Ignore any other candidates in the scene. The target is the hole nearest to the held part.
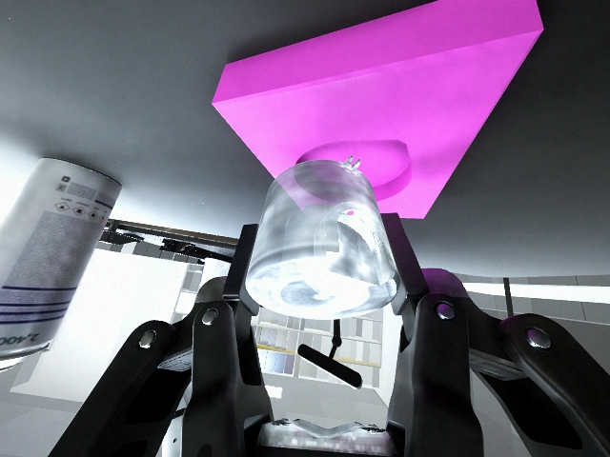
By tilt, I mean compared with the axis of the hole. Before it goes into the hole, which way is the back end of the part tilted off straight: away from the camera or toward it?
The back end is tilted 25° toward the camera.

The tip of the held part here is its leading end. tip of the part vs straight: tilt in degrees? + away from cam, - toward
+25°

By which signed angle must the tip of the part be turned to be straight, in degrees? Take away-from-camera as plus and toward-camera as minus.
-25°

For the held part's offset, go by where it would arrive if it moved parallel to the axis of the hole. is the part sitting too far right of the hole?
no

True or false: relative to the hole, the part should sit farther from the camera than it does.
False

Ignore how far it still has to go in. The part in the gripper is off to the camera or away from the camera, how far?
Away from the camera, 4.4 mm.

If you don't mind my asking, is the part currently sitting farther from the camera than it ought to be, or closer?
farther

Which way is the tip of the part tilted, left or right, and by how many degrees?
Left, 8 degrees
